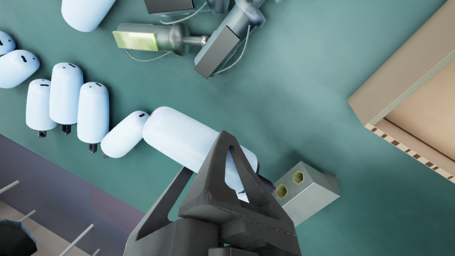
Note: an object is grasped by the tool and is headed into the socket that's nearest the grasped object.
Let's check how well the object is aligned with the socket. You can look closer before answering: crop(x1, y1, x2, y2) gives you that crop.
crop(220, 150, 320, 250)
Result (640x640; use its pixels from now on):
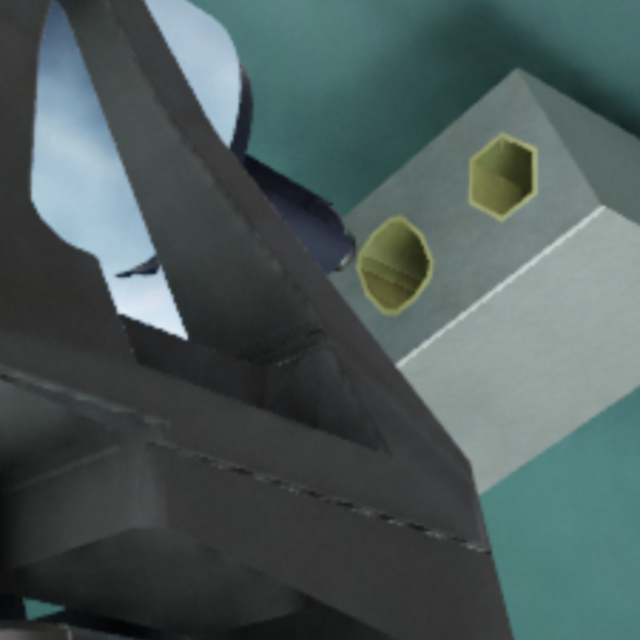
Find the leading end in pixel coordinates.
(348, 255)
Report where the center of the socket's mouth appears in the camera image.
(393, 264)
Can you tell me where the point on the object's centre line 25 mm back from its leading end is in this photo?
(236, 192)
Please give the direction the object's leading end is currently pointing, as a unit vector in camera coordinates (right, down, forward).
[0.77, 0.51, 0.39]
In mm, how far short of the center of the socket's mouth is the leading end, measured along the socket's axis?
12 mm
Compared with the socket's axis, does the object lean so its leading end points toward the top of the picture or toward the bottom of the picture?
down
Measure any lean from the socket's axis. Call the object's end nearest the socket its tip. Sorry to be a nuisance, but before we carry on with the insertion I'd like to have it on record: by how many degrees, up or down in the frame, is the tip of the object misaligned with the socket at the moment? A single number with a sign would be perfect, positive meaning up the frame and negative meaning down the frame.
-4°
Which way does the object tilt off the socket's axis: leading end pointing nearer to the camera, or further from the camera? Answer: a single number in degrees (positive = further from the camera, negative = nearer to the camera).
0
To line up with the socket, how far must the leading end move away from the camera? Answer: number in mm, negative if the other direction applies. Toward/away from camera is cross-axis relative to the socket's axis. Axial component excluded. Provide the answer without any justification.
2
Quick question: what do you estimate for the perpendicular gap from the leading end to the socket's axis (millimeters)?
3
